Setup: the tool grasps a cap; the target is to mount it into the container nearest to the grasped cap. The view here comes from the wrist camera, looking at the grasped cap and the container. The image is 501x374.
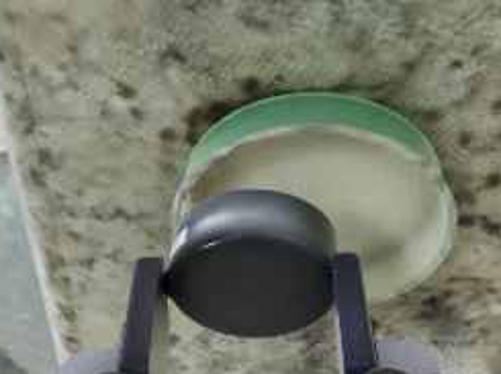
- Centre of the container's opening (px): [313, 231]
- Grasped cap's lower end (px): [255, 243]
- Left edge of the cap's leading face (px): [173, 242]
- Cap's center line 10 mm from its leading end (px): [254, 278]
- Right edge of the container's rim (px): [448, 235]
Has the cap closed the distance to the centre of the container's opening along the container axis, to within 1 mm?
No
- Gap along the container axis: 12.2 mm
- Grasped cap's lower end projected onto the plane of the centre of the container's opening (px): [258, 205]
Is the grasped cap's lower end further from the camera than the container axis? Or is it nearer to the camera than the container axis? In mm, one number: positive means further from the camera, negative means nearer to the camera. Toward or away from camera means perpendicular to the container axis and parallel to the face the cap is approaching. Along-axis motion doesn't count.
-9.6
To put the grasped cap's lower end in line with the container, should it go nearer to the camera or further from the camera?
Further
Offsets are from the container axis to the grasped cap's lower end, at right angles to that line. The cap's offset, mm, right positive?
-14.5 mm
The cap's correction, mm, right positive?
14.5 mm
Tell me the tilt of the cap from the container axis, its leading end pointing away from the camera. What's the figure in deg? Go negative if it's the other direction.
-0.2
